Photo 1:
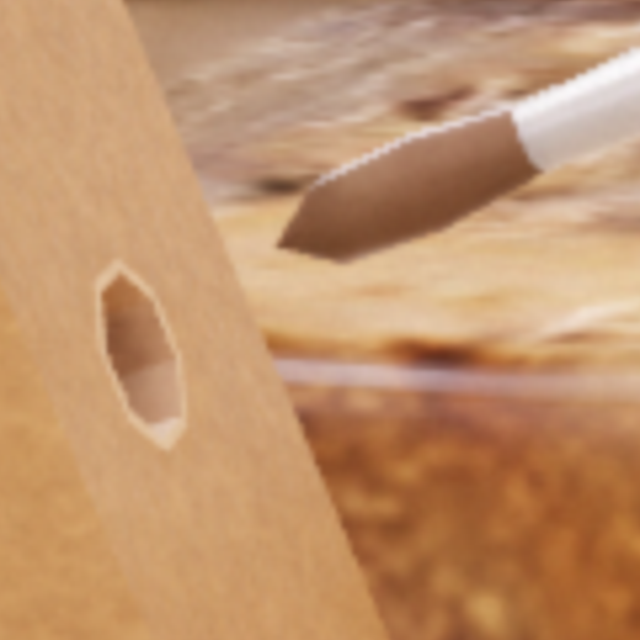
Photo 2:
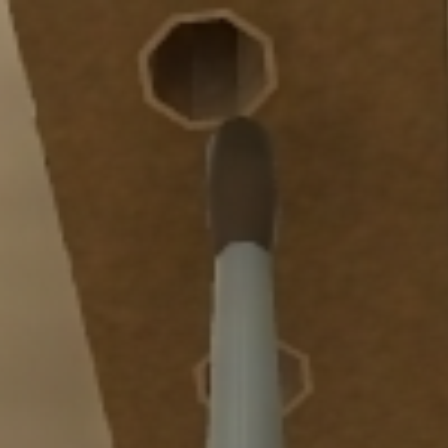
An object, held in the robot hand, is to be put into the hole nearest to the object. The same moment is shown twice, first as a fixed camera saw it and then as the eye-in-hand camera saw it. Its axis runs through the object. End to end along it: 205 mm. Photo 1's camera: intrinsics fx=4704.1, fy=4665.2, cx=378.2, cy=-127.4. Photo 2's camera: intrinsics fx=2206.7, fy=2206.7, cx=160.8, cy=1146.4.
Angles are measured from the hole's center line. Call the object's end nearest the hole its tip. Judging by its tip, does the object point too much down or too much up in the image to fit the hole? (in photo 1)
down
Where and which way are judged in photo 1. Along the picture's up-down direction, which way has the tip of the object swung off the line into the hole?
Downward
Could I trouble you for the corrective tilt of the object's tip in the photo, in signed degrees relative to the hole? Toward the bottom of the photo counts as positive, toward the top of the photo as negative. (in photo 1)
-4°
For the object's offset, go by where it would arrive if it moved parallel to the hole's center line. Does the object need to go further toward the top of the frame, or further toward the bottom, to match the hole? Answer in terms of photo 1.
Further toward the bottom
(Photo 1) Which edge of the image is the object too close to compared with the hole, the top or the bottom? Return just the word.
top
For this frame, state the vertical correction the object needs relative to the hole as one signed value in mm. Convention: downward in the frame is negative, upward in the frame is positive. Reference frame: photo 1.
-3.8 mm
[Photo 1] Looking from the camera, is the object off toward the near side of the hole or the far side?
Far side
